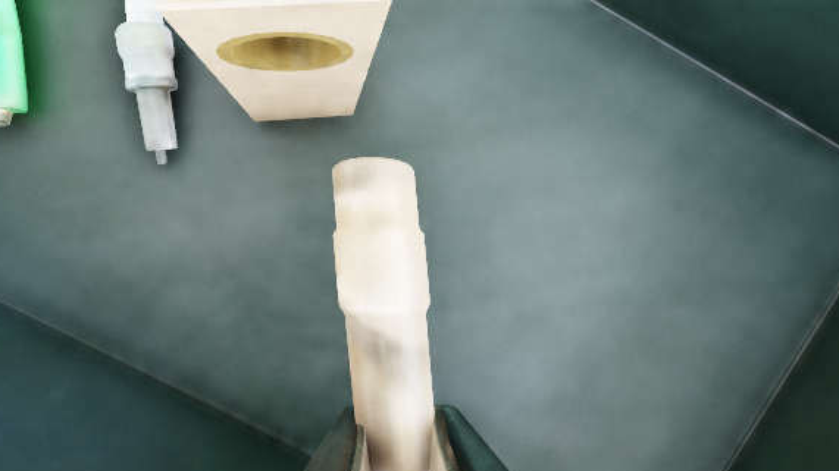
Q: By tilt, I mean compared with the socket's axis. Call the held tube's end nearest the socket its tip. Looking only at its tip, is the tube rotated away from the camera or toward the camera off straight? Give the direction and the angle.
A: Away from the camera, 9°
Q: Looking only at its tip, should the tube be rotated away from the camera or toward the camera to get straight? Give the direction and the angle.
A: Toward the camera, 9°
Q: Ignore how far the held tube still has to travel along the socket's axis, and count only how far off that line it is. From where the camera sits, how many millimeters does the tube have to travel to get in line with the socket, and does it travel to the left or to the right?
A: 13.1 mm, to the left
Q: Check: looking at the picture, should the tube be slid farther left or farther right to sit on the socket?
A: Farther left
